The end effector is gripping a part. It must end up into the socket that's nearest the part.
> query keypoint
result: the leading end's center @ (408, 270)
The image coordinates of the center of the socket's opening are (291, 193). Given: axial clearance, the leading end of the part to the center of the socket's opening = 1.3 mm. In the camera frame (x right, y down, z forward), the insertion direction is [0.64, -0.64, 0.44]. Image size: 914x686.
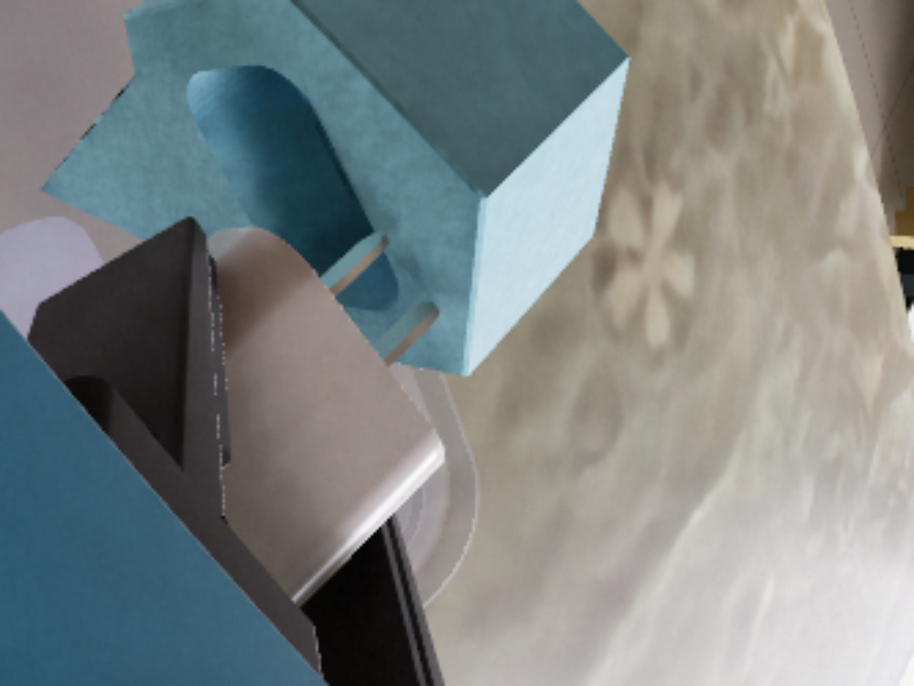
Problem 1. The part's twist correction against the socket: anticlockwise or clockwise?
The twist correction is clockwise.
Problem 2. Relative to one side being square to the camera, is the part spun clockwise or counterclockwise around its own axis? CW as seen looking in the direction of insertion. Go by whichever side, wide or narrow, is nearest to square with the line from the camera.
Clockwise
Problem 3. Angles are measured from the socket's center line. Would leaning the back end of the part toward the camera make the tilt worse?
No
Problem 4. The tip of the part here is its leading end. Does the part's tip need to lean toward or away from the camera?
It needs to lean away from the camera.
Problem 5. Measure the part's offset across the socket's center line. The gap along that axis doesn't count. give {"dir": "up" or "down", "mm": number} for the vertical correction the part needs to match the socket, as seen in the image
{"dir": "up", "mm": 19.8}
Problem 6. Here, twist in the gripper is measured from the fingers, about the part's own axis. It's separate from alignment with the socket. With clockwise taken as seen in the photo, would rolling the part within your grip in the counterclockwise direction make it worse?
Yes
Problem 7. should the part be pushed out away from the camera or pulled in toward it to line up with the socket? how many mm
pushed out away from the camera, 11.7 mm
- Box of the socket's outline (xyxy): [187, 66, 397, 311]
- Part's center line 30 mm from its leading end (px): (256, 415)
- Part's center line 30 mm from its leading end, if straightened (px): (267, 409)
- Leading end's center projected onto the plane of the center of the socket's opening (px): (414, 264)
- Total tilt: 11 degrees
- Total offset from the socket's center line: 23.0 mm
